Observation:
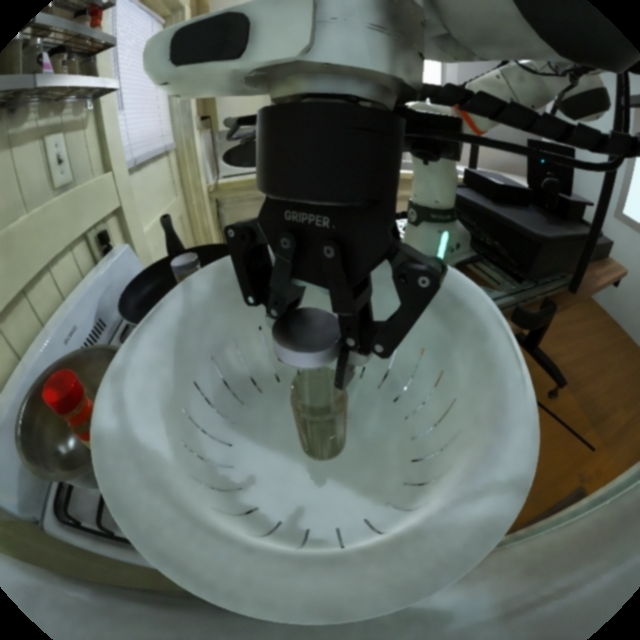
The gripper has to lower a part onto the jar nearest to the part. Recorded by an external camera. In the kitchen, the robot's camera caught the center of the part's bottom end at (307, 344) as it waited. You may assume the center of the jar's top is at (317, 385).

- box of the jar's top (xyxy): [290, 365, 345, 408]
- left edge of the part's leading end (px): (273, 345)
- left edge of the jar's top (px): (290, 388)
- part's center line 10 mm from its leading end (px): (307, 332)
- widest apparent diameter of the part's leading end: 69 px
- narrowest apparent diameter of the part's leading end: 47 px
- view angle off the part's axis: 47 deg
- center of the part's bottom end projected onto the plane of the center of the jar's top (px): (311, 377)
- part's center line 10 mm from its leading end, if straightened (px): (306, 332)
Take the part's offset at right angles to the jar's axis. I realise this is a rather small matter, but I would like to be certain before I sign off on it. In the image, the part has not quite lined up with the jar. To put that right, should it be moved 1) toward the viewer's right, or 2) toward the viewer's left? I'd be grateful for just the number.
1
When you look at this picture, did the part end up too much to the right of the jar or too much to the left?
left
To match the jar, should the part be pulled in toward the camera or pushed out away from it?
Pulled in
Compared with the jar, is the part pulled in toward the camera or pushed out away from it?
Pushed out
